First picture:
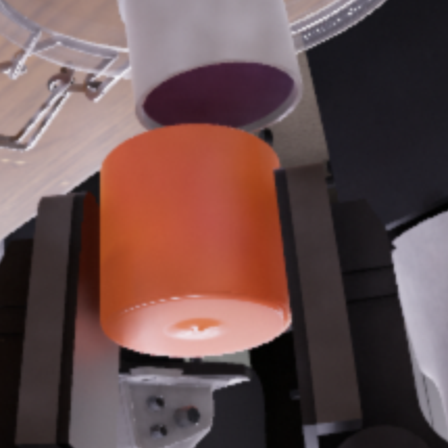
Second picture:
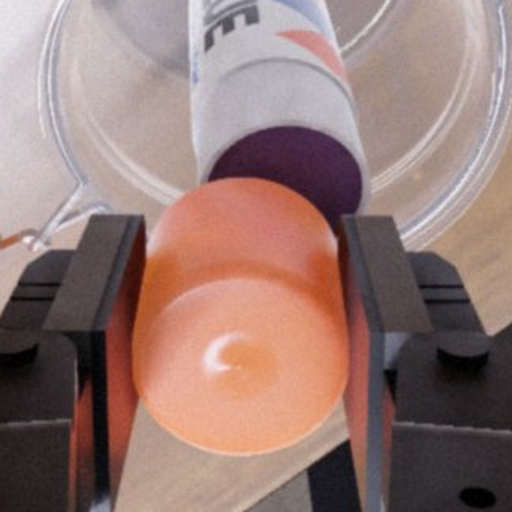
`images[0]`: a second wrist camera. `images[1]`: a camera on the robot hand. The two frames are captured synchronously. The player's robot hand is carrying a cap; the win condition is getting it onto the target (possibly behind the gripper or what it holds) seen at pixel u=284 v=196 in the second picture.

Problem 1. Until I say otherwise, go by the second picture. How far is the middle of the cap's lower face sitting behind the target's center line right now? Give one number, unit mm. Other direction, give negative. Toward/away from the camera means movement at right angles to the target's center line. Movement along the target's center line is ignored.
6
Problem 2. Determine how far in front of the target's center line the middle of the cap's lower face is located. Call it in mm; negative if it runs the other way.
-6
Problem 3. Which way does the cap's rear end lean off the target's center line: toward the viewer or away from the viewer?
toward
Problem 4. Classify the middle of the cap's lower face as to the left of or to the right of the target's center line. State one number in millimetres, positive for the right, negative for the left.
-7
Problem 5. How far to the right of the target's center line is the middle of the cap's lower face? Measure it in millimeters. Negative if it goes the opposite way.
-7
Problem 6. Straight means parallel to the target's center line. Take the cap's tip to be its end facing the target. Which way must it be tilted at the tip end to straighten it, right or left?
left
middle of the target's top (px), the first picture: (219, 104)
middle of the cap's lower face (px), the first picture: (189, 173)
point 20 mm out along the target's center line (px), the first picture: (240, 232)
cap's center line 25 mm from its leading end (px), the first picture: (197, 330)
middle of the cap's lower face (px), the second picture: (242, 265)
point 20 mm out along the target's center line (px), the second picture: (297, 281)
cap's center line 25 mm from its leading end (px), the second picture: (239, 367)
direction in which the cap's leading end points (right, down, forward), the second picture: [0.01, -0.30, 0.96]
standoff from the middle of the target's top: 7 mm
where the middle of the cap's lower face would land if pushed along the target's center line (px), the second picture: (240, 236)
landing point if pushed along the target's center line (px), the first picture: (184, 131)
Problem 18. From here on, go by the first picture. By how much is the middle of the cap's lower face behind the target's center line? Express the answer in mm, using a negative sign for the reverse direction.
7
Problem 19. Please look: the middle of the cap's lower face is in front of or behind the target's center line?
behind
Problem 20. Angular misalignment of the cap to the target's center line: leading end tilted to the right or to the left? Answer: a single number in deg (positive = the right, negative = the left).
4.1
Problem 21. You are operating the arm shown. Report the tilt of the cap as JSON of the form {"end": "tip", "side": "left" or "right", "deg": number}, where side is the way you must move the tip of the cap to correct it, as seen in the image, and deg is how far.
{"end": "tip", "side": "left", "deg": 4.1}
